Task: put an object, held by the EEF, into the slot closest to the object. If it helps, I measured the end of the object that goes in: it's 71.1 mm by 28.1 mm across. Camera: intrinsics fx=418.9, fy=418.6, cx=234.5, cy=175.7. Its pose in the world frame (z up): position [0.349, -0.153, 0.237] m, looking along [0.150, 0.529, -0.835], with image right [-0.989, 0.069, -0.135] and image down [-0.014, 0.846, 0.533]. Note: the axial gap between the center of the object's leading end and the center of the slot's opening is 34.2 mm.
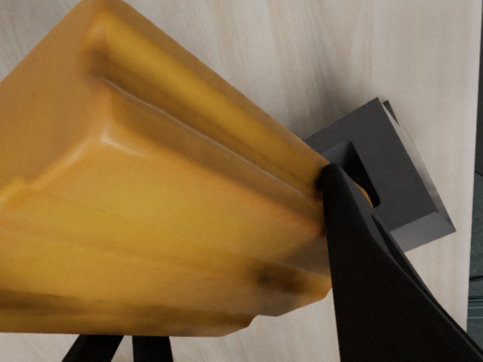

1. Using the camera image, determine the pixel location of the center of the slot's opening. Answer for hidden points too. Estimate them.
(289, 208)
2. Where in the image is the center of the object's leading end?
(290, 268)
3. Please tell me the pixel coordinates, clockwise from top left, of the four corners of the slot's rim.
(217, 211), (351, 137), (381, 204), (232, 273)
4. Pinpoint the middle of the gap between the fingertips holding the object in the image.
(227, 234)
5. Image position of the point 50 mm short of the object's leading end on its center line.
(194, 241)
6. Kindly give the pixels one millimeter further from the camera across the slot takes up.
1.9
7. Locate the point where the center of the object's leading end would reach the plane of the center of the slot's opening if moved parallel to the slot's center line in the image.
(330, 279)
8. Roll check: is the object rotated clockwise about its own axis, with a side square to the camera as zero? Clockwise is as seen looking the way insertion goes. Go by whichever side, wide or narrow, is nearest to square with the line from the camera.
No
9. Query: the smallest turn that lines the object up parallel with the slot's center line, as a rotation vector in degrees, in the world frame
[0, 0, 0]
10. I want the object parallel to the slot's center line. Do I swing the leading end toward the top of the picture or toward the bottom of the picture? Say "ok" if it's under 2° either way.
ok
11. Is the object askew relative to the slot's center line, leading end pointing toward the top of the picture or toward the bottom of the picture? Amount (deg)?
0°
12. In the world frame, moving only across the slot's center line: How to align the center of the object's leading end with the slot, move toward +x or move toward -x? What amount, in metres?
+x, 0.0176 m
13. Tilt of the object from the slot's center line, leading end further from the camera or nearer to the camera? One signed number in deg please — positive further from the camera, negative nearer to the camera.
0
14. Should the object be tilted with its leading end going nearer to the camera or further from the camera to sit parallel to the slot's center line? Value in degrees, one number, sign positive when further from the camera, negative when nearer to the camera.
0
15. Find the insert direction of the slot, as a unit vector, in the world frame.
[-0.47, 0.69, -0.55]
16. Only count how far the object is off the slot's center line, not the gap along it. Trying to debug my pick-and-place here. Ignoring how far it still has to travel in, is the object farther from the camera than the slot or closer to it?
Closer
